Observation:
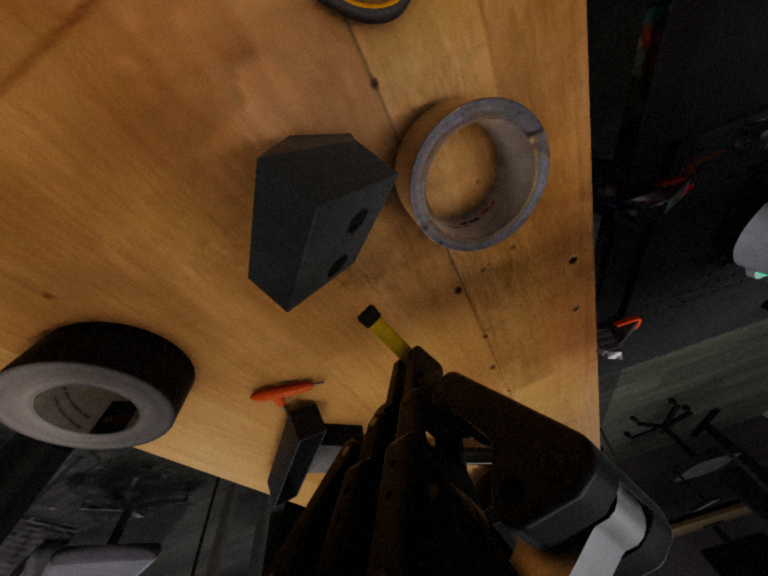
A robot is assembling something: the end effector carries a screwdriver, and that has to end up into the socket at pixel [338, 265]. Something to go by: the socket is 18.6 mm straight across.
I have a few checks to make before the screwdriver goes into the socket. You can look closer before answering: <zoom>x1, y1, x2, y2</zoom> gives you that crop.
<zoom>260, 180, 450, 370</zoom>
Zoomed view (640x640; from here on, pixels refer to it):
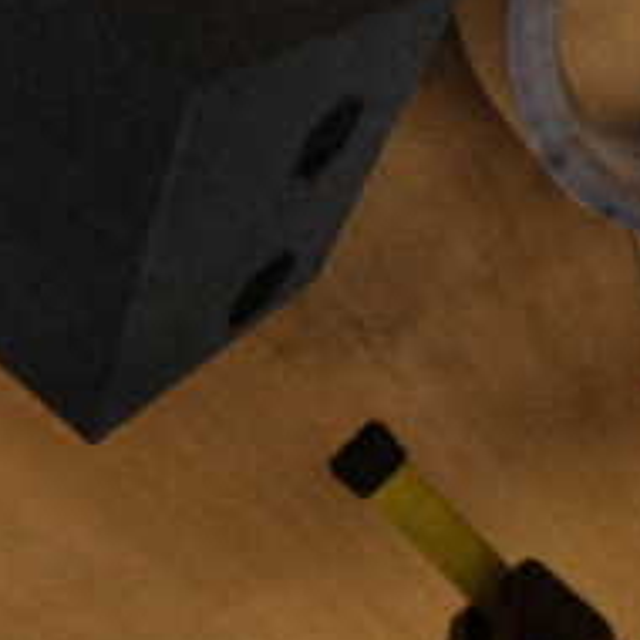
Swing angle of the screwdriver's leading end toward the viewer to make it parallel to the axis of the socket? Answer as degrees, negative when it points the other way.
-8
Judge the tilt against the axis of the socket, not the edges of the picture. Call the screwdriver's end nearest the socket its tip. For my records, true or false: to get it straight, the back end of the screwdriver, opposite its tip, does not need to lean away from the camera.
True
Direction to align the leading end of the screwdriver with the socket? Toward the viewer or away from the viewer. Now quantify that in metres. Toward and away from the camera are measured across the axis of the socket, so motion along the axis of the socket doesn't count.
Can't tell exactly from this view: somewhere between 0.0070 m away and 0.0170 m away. I'd look again from closer, or from another side.
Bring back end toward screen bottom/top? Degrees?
Toward screen top, 5°
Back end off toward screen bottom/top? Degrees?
Toward screen bottom, 5°
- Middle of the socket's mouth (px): (262, 288)
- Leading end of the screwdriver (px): (350, 440)
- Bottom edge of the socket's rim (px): (230, 326)
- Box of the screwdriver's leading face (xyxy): [324, 416, 375, 465]
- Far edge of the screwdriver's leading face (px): (350, 438)
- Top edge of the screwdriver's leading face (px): (375, 416)
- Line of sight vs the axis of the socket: 74°
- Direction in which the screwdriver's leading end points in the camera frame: [-0.70, -0.72, -0.04]
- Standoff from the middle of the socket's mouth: 0.0324 m
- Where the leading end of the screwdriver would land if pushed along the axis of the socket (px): (210, 321)
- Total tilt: 9°
